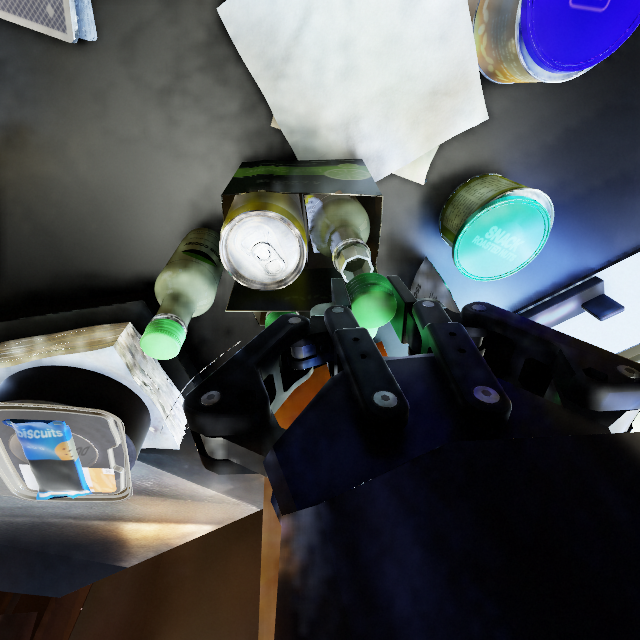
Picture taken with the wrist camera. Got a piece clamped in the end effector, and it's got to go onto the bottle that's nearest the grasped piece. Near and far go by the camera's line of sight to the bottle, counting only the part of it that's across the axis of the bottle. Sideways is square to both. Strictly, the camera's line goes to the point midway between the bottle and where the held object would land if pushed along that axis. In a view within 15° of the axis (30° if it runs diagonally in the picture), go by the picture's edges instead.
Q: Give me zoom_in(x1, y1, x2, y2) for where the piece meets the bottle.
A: zoom_in(320, 230, 420, 330)
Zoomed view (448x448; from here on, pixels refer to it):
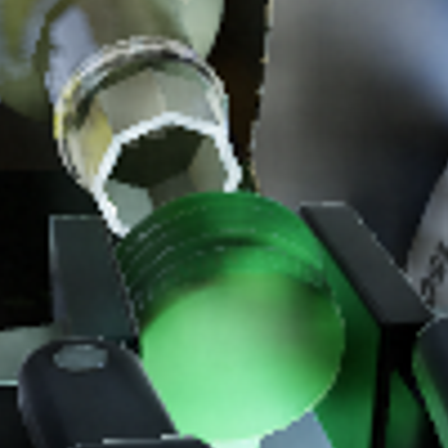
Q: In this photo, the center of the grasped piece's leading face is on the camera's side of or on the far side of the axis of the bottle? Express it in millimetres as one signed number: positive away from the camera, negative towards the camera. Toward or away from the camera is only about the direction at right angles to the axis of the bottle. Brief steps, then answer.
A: Leading end at [208, 274], bottle at [166, 182]
Gap along the axis ≈ 27.4 mm
Pushed straight on, it lands at [162, 167]
Its miss has a component of 15.5 px towards the camera
Scale that way ≈ 6.36 px/mm
Offset = 15.5 / 6.36 = 2.4 mm
=> -2.4
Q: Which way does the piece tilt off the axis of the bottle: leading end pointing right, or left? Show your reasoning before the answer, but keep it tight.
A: Leading end at [208, 274]
10 mm back along its center line: [222, 326]
If it were straight, that would be at [227, 320]
The difference has a component of 6.7 px left
At about 8.91 px/mm, that's 6.7 / 8.91 = 0.8 mm
Its rear end leans asin(0.8 / 10) = 5° that way, so its leading end points right
=> right
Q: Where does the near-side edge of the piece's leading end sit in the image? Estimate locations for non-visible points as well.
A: [173, 192]
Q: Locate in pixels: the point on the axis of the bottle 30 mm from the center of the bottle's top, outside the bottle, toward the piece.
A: [216, 302]
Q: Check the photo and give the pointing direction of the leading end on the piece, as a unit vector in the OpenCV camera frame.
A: [-0.05, -0.66, 0.75]
